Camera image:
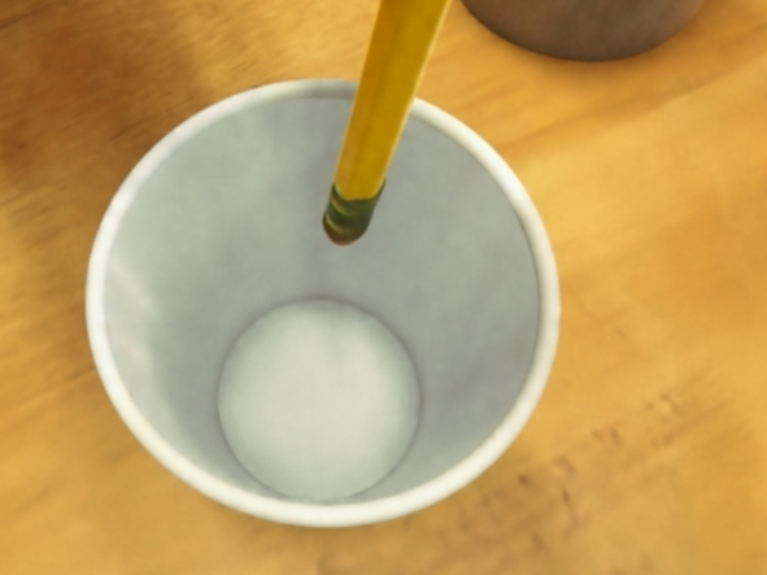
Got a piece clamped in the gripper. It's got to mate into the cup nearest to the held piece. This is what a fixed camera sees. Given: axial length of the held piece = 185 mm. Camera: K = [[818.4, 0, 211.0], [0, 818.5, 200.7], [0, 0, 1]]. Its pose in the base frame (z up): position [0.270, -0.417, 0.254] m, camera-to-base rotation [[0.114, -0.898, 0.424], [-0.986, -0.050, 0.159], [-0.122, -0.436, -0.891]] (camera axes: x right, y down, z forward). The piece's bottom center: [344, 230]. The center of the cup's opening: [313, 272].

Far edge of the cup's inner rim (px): [318, 87]
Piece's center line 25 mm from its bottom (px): [366, 161]
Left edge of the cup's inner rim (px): [99, 266]
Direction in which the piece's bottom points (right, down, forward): [0.00, 0.46, 0.89]
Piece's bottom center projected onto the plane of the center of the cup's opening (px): [343, 248]
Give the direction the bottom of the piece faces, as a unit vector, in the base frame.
[-0.04, 0.11, -0.99]
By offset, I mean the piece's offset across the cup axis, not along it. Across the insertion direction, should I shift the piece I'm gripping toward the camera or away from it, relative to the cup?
I should shift it toward the camera.
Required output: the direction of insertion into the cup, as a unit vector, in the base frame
[0.00, 0.00, -1.00]
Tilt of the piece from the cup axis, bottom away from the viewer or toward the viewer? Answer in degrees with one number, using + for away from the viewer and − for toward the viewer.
-2
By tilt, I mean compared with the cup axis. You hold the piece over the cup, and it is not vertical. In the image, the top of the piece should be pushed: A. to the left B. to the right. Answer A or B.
A
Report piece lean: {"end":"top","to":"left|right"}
{"end":"top","to":"right"}
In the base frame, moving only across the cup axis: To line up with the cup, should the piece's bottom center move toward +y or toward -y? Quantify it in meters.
0.0052 m +y
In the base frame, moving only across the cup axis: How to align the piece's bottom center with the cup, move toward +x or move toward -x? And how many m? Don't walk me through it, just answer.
0.0054 m -x
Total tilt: 7°
